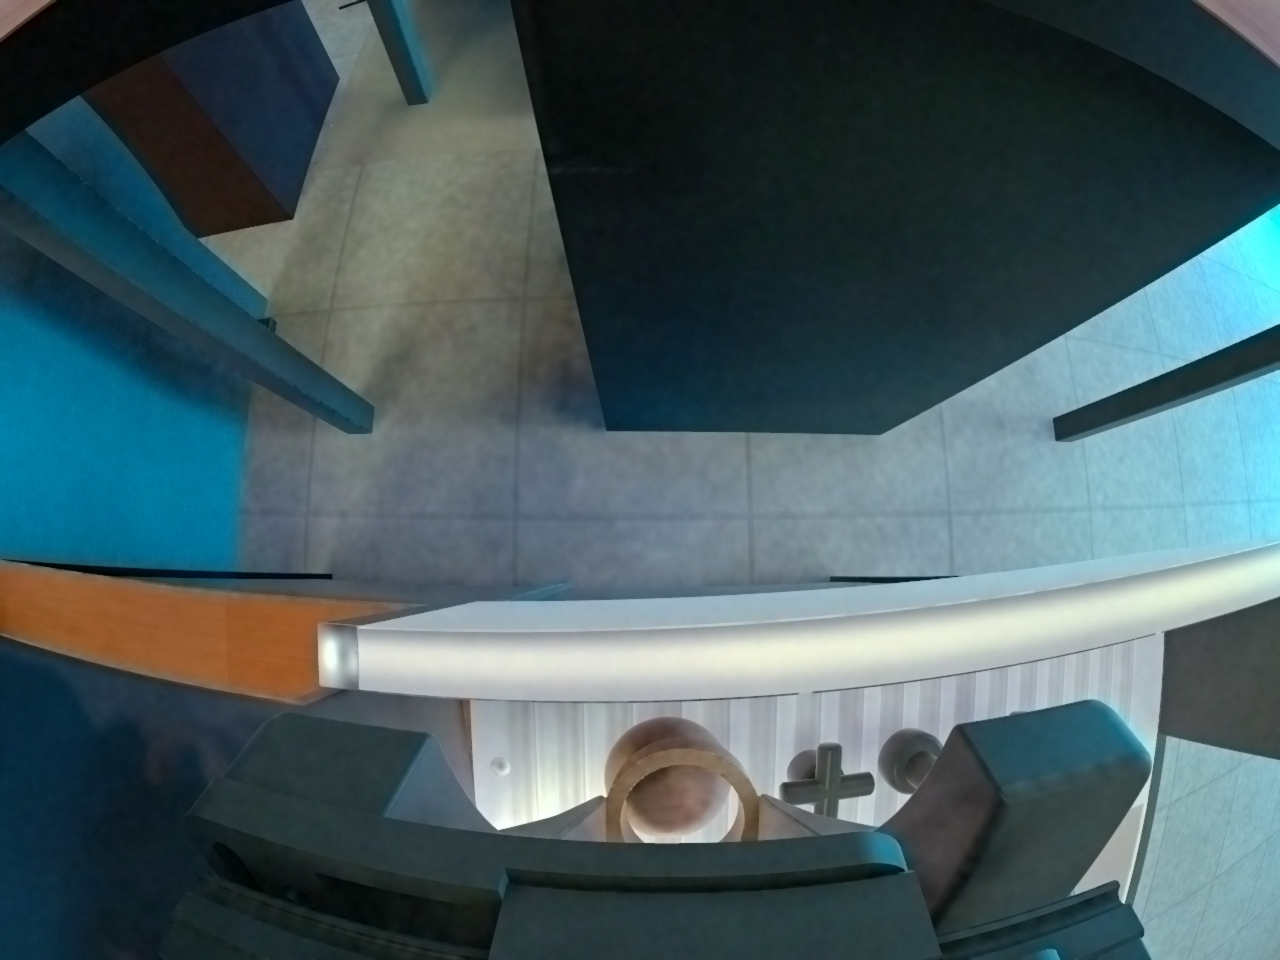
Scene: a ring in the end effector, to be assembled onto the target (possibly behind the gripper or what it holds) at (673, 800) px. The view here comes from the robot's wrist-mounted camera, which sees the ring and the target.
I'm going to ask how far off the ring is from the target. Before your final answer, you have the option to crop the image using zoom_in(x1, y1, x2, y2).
zoom_in(610, 700, 820, 910)
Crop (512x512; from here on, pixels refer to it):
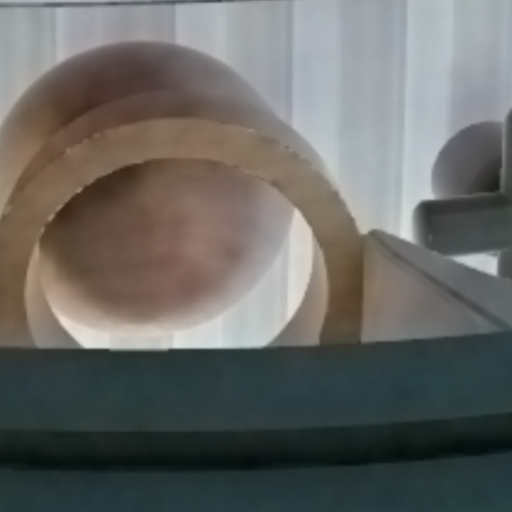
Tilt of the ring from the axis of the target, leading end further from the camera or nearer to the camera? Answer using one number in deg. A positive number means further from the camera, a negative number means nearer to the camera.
6
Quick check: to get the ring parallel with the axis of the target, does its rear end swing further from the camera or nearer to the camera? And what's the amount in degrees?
further, 6°
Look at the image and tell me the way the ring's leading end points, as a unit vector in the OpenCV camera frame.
[0.06, 0.24, 0.97]
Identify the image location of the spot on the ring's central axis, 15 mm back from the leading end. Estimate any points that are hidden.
[176, 296]
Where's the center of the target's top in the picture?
[155, 244]
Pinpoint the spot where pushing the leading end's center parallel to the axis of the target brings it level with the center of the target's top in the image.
[171, 241]
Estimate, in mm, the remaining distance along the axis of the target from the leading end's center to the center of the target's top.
4.4 mm
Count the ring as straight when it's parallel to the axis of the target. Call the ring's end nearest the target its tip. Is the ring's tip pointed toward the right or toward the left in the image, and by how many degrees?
Toward the right, 4°
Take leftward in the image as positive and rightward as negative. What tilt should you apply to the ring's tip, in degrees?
4°
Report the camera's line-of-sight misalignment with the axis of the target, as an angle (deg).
23°
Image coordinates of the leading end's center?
[175, 255]
